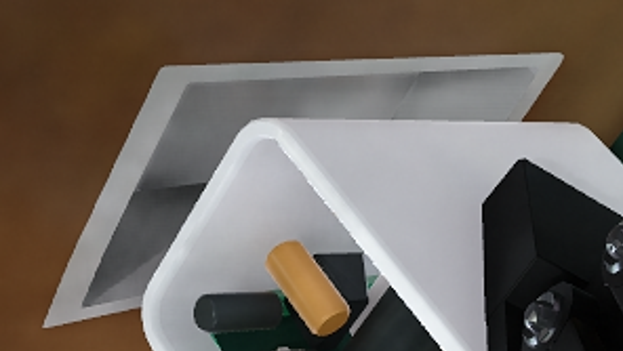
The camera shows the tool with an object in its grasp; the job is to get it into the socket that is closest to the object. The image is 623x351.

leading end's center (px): (375, 200)
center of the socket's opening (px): (332, 175)
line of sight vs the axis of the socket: 62.1 degrees
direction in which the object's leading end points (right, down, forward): [-0.60, -0.71, 0.37]
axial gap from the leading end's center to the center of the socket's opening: 4.7 mm
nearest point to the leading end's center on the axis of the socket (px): (355, 203)
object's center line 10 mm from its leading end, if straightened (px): (426, 260)
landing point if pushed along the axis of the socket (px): (352, 172)
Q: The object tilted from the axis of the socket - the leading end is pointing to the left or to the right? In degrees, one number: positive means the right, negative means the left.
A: 0.7
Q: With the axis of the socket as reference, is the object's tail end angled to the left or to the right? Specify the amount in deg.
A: left, 0.7 degrees
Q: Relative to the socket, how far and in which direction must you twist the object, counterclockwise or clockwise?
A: Twist it 4.3° counterclockwise.
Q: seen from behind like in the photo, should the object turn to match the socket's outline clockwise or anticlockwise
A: anticlockwise
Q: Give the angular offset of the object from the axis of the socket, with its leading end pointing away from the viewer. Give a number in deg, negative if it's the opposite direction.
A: 1.1
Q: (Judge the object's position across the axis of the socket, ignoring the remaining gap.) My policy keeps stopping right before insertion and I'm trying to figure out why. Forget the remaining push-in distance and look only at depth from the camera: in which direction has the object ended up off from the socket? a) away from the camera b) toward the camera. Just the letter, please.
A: a
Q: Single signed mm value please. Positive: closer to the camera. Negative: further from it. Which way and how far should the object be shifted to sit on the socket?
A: 2.5
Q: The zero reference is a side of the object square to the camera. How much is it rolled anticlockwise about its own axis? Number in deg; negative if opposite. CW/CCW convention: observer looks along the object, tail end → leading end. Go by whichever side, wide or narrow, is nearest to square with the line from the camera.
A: 32.5
